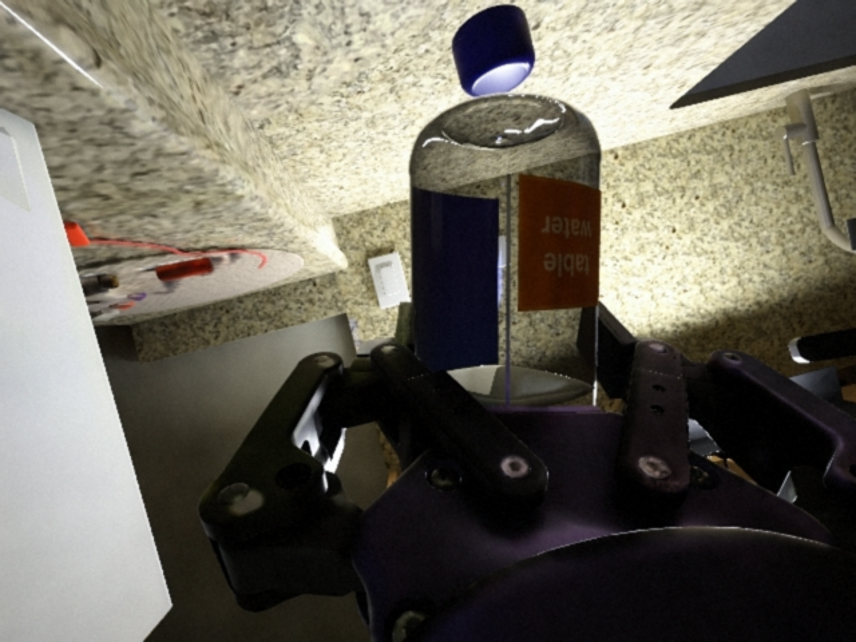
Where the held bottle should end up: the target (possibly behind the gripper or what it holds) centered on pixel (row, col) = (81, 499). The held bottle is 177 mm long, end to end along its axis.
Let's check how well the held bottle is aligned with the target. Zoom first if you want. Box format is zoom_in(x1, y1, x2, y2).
zoom_in(310, 0, 770, 460)
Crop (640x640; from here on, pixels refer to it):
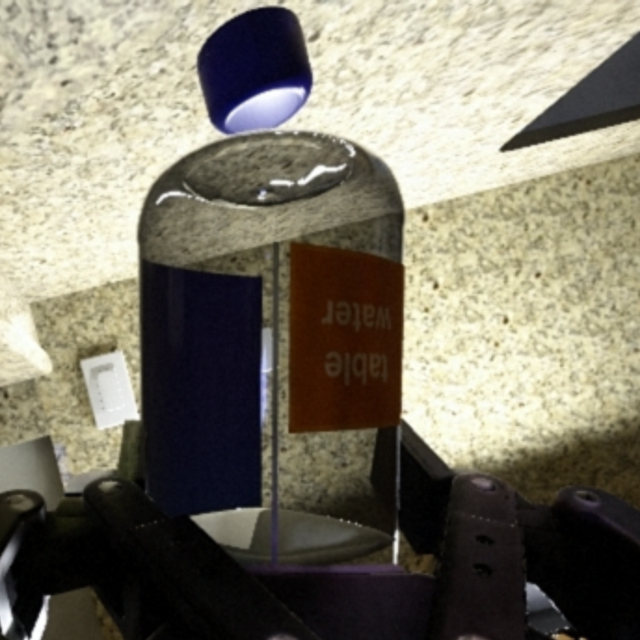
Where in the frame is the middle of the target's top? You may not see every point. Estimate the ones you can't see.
(263, 113)
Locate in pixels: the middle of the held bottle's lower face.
(266, 172)
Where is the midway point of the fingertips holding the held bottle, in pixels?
(255, 441)
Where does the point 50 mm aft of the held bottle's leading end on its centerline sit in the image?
(265, 362)
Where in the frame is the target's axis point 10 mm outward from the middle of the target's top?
(272, 147)
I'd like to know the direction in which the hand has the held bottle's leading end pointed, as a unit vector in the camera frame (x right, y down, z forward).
[-0.01, -1.00, -0.10]
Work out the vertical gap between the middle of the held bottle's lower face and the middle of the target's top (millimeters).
22.2 mm
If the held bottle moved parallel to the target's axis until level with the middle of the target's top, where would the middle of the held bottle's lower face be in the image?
(246, 90)
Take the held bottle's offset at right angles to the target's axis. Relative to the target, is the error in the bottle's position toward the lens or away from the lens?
Toward the lens
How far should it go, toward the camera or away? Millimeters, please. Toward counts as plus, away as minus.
-15.7 mm
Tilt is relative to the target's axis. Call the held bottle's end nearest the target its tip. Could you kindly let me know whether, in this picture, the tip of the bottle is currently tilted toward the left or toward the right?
The tip is tilted toward the right.
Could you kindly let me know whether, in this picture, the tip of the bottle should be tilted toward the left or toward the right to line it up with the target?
The tip should be tilted toward the left.
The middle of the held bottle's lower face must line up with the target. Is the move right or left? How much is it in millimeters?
Right, 3.0 mm
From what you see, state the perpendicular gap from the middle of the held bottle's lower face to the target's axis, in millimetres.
16.0 mm
